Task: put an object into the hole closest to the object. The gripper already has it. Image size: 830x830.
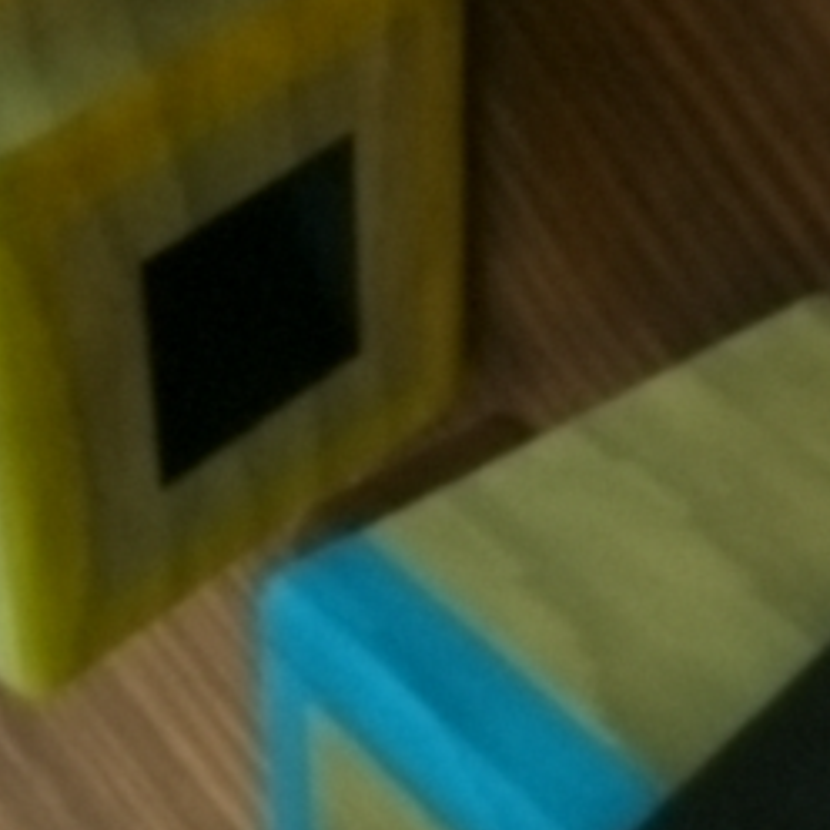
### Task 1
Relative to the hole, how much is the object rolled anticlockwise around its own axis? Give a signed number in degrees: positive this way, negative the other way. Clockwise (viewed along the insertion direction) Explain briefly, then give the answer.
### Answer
Across its leading end, its midline runs from (277, 607) to (503, 487)
Matched to the hole, that would run from (277, 609) to (503, 486)
So it's rolled about 1° clockwise
Answer: -1
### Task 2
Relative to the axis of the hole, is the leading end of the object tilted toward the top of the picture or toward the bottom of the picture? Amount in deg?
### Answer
up, 8 deg
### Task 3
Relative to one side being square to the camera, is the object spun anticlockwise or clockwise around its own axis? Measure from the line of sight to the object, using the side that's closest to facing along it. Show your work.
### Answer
Across its leading end, its midline runs from (277, 607) to (503, 487)
Square to the camera, that would run from (298, 654) to (486, 439)
So it's rolled about 33° clockwise
Answer: clockwise
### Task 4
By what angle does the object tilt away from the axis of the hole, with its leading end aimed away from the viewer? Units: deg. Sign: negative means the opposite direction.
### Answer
7
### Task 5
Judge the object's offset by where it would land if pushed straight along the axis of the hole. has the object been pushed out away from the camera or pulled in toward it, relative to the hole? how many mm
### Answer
pushed out away from the camera, 4.9 mm
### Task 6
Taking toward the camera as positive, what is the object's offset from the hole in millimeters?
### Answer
-4.9 mm
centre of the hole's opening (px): (257, 311)
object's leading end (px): (393, 546)
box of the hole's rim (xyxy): [139, 127, 362, 495]
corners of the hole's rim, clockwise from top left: (139, 263), (356, 127), (362, 354), (159, 495)
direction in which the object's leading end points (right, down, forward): [-0.68, -0.50, 0.53]
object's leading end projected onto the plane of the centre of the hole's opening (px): (238, 452)
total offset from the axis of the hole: 8.0 mm
